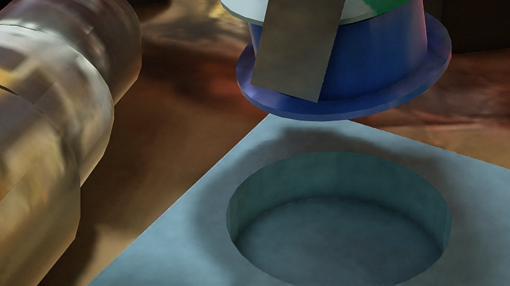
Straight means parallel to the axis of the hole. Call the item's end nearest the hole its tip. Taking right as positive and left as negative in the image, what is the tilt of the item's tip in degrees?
10°

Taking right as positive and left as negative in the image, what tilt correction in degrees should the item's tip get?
-10°

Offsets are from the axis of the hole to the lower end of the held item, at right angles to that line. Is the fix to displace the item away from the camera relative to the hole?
No

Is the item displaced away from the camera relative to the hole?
Yes

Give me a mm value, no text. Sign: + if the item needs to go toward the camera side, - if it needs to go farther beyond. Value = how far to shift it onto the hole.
24
